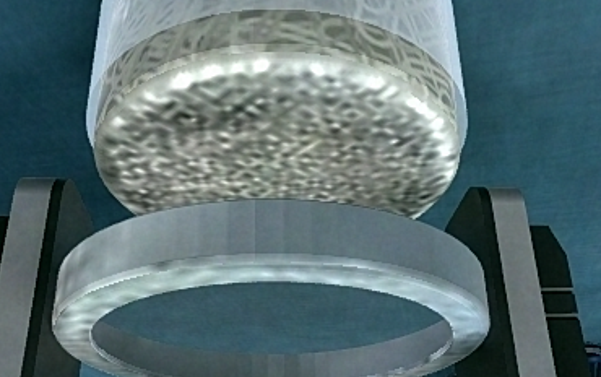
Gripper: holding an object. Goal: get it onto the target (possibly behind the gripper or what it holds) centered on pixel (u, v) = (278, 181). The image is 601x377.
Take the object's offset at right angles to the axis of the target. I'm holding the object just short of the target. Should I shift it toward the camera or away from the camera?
I should shift it toward the camera.

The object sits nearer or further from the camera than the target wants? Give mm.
Further, 5.1 mm.

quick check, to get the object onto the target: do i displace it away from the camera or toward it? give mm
toward the camera, 5.1 mm

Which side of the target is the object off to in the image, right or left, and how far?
Left, 0.7 mm

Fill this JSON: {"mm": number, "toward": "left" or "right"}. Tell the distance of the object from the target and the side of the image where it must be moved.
{"mm": 0.7, "toward": "right"}

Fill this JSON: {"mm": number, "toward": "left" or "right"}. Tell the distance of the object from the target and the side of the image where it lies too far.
{"mm": 0.7, "toward": "left"}
